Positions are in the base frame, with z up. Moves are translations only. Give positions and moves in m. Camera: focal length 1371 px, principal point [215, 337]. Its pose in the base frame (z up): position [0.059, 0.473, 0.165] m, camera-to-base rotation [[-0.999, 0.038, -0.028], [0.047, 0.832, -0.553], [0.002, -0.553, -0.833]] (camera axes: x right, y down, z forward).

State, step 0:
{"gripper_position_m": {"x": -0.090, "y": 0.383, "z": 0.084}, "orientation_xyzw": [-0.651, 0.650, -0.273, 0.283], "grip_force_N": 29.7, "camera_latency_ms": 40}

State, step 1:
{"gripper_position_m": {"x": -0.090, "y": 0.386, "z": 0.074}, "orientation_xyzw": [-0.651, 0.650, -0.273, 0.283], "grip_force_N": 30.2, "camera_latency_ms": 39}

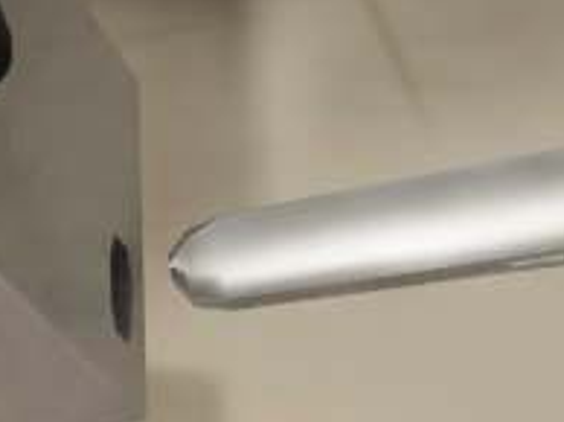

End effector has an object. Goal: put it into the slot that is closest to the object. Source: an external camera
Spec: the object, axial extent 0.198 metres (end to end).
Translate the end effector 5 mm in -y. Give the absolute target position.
{"x": -0.090, "y": 0.381, "z": 0.074}
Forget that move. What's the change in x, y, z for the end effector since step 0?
{"x": 0.000, "y": 0.003, "z": -0.010}
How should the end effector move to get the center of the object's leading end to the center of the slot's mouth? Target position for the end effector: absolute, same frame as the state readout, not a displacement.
{"x": -0.084, "y": 0.388, "z": 0.074}
